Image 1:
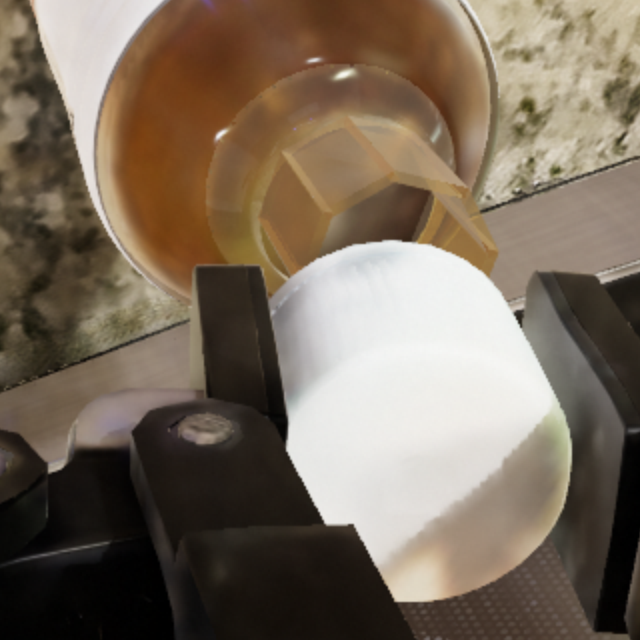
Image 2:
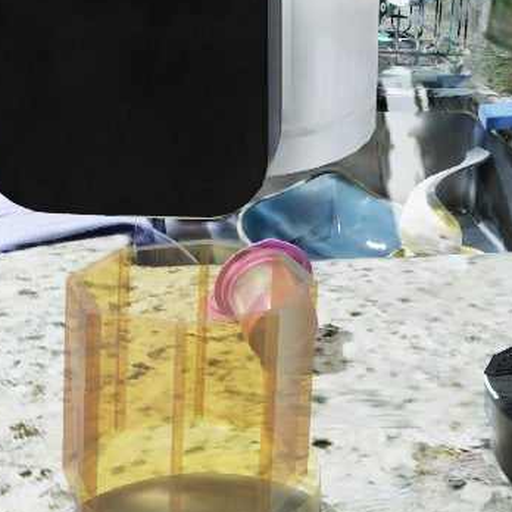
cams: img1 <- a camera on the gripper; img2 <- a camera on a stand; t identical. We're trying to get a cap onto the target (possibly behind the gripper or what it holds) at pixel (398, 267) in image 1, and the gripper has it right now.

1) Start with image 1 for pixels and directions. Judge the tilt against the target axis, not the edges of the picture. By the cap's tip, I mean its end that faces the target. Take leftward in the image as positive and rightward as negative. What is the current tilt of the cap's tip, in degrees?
-9.0°

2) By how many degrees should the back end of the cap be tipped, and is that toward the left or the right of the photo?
9.0°, toward the right.

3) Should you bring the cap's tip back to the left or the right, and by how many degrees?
The left, 9.0°

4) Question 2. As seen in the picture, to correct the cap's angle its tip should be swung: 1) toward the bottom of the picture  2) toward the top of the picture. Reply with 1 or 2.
1

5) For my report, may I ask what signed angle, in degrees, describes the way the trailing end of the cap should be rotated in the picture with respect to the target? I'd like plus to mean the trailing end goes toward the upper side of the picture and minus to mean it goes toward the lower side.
+2.0°

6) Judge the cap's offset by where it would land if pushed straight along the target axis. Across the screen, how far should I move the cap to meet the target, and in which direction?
7.7 mm to the right

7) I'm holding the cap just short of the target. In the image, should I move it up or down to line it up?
up
